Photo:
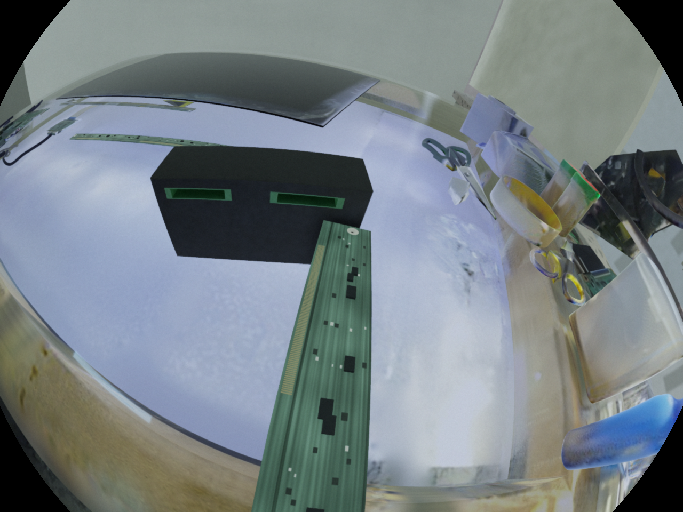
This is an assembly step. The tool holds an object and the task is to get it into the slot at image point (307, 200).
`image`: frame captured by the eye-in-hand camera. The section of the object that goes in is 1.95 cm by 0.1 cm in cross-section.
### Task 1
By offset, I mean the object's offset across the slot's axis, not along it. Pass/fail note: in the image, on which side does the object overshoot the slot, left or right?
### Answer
Right
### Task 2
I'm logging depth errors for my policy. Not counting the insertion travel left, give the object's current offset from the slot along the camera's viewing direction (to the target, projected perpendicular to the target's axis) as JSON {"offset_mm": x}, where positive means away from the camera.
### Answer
{"offset_mm": 12.3}
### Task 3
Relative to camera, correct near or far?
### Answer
Near
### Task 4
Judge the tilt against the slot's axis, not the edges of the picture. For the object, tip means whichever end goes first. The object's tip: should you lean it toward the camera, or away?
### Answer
toward
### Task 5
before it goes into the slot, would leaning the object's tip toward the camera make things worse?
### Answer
no
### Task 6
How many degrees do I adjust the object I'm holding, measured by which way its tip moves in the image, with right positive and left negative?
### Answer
-10°
